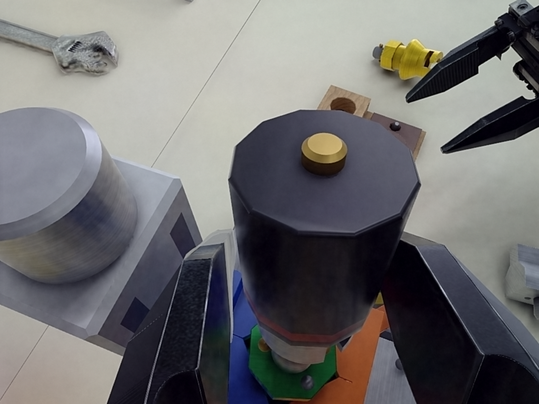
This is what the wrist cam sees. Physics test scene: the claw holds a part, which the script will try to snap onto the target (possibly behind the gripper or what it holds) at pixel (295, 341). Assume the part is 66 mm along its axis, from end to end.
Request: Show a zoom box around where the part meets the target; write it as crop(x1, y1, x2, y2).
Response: crop(210, 184, 430, 404)
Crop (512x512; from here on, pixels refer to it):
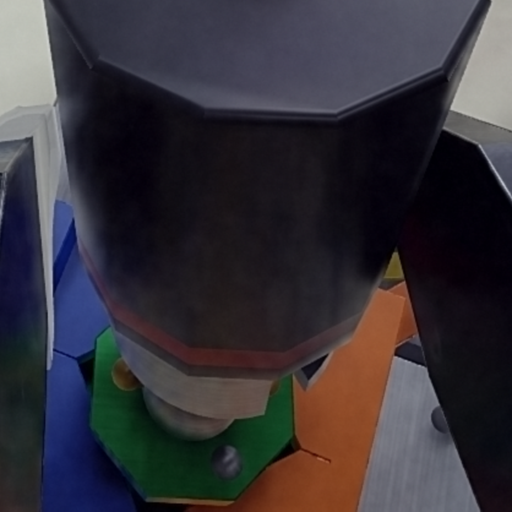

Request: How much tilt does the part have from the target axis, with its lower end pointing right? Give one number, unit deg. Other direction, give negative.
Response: 1.4

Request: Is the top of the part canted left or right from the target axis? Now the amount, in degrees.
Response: Left, 1.4 deg

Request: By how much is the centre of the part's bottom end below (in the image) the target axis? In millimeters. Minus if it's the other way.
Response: -7

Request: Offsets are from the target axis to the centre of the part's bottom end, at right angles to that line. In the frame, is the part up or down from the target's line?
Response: It's up from the line in the frame.

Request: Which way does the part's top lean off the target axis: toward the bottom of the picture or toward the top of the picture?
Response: Up
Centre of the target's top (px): x=199, y=366
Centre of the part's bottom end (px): x=222, y=301
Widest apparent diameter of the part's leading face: 233 px
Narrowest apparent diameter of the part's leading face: 214 px

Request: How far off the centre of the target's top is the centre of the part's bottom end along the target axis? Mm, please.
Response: Can't tell exactly from nearly end-on: roughly 0 to 13 mm. A side view would help.
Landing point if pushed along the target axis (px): x=218, y=313
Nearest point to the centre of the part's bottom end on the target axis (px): x=203, y=357
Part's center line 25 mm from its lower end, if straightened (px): x=243, y=245
